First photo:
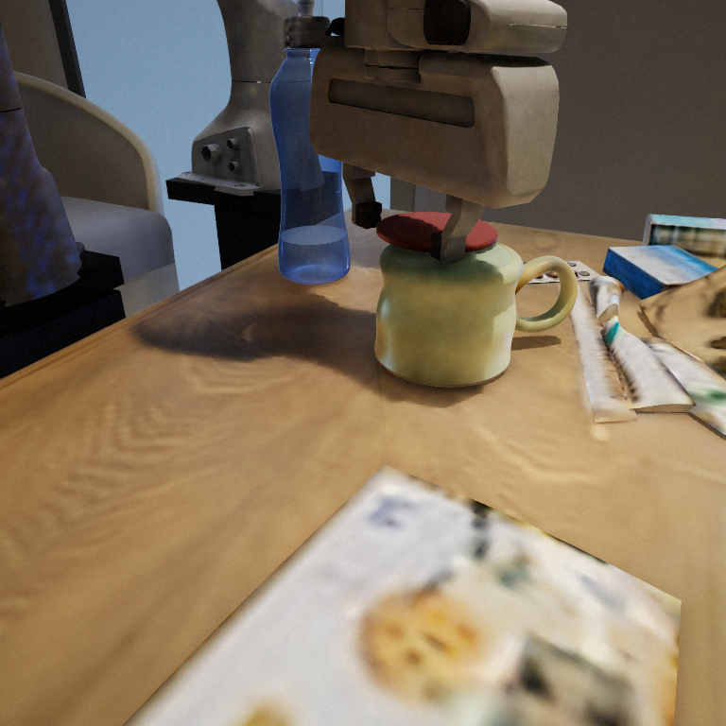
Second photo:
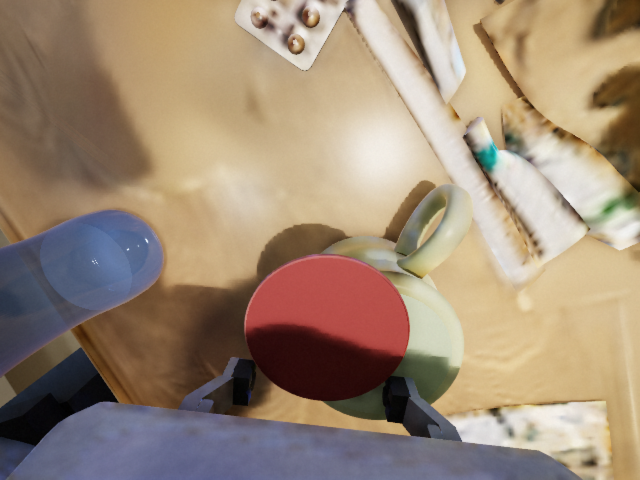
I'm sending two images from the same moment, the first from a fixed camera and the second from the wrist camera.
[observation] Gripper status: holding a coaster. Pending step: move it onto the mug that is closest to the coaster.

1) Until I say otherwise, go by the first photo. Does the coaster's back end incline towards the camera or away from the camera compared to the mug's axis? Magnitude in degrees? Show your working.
If it were straight, the coaster would be seen about 74° from end-on
It's seen about 73° from end-on
Its back end leans 74 - 73 = 1° towards the camera, so its leading end points away from the camera
So: towards, 1 deg
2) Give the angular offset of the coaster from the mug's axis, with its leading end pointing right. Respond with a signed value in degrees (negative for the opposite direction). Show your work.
Leading end at (436, 233)
10 mm back along its center line: (437, 220)
If it were straight, that would be at (437, 220)
The difference has a component of 0.2 px right
At about 1.37 px/mm, that's 0.2 / 1.37 = 0.1 mm
Its back end leans asin(0.1 / 10) = 1° that way, so its leading end points left
So: -1
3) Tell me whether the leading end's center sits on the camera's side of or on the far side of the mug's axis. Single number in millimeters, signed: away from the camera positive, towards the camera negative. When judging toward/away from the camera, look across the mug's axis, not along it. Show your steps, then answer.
The first photo: leading end at (436, 233), mug at (451, 252)
The second photo: leading end at (326, 330), mug at (378, 356)
Let g be the gap along the axis, d the offset away from the first photo's camera, and s the offset to the right in the first photo
s ≈ -11.7 mm
In the first photo it looks 13.4 mm out along the axis: 0.95 g + 0.31 d = 13.4
In the second photo it looks -17.6 mm out along the axis: 0.61 g - 0.71 d - 0.34 s = -17.6
Solving: g = 3.3 mm, d = 33.2 mm
So: 33.2
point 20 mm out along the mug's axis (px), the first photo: (453, 224)
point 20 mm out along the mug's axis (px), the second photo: (384, 382)
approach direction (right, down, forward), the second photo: [0.05, -0.27, 0.96]
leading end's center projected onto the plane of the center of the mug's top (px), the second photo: (326, 326)
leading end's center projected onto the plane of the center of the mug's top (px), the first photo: (435, 237)
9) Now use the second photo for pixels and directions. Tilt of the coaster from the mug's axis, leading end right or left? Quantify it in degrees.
left, 1 deg
